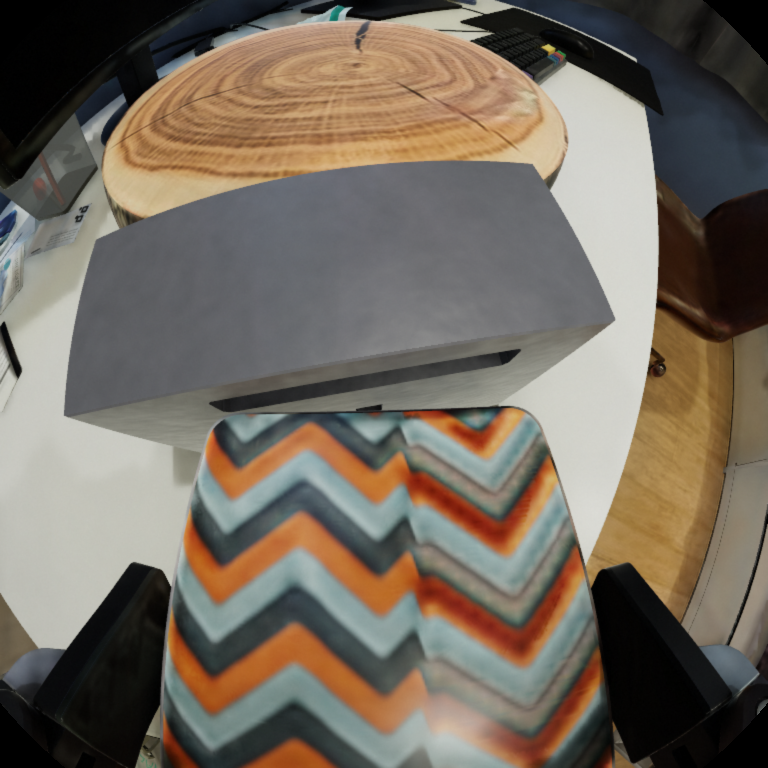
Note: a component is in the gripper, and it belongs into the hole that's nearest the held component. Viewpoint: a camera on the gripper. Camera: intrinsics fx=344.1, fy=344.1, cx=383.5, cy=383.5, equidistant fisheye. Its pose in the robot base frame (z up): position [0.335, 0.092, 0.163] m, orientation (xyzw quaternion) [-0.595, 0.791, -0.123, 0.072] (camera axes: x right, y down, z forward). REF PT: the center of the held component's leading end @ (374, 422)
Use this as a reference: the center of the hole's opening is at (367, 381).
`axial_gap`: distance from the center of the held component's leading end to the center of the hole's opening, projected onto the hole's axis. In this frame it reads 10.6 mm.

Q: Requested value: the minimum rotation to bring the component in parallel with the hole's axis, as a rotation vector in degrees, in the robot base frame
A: [-3, -27, 8]
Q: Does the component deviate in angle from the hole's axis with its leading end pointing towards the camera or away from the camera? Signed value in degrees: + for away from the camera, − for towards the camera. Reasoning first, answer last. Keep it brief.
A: If it were straight, the component would be seen about 80° from end-on
It's seen about 53° from end-on
Its rear end leans 80 - 53 = 27° towards the camera, so its leading end points away from the camera
Answer: 27
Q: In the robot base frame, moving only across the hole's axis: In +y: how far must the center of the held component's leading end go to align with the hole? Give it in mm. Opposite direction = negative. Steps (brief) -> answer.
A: Move right ≈ 0.3 mm, along [-0.10, -0.99, 0.04]
Move away from the camera ≈ 0.1 mm, along [0.00, -0.04, -1.00]
y: 0.3 × -0.99 + 0.1 × -0.04 = -0.3 mm
Answer: -0.3
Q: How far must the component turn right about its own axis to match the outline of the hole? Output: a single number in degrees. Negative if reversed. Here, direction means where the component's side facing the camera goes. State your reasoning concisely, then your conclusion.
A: Across its leading end, its midline runs from (229, 424) to (518, 416)
Matched to the hole, that would run from (231, 427) to (519, 413)
So it's rolled about 2° right
Answer: -2
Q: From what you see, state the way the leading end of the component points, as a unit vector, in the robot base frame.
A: [0.86, -0.23, -0.45]
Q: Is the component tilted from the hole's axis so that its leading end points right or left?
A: Right
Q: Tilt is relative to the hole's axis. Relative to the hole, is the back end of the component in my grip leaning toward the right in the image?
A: No
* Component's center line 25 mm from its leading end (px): (377, 519)
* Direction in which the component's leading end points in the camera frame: [-0.04, -0.73, 0.68]
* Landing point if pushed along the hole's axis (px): (366, 381)
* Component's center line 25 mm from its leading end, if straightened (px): (393, 523)
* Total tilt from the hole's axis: 28°
